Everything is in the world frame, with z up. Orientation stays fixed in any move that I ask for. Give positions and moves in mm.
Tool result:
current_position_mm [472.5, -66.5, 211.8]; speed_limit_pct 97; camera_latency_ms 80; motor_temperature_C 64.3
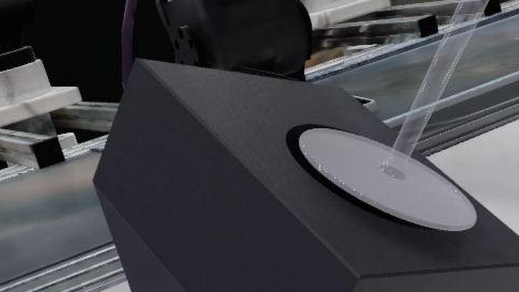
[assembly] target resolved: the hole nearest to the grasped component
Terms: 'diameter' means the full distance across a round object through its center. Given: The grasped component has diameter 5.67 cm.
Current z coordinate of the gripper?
211.8
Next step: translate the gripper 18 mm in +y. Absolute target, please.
[472.5, -48.5, 211.8]
